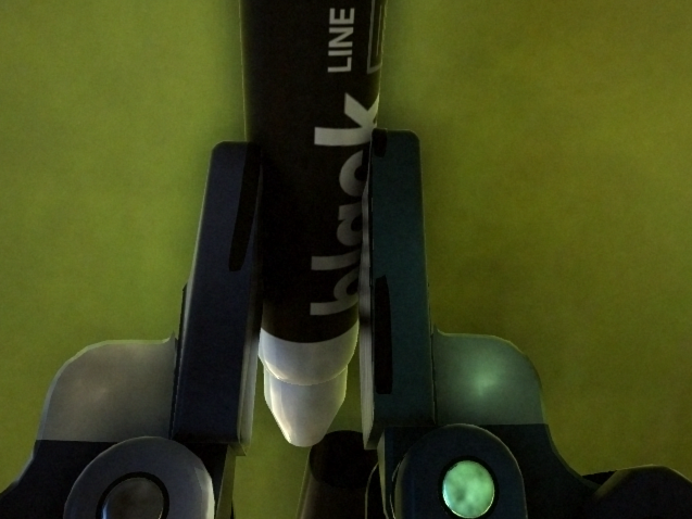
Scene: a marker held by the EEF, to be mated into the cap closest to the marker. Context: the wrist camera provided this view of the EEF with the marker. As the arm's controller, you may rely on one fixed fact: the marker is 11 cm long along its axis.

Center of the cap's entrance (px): (348, 459)
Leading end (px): (304, 428)
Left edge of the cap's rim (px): (309, 455)
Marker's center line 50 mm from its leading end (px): (310, 188)
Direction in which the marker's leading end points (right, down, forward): [-0.07, 0.87, 0.48]
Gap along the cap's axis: 5.1 mm
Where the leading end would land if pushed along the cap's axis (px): (302, 450)
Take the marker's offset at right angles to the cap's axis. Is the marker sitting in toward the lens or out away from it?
out
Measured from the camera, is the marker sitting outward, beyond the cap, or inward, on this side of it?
Outward
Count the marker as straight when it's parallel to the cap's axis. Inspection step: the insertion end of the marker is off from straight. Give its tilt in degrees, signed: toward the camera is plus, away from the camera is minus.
-8°
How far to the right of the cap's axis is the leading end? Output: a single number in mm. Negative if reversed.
-8.8
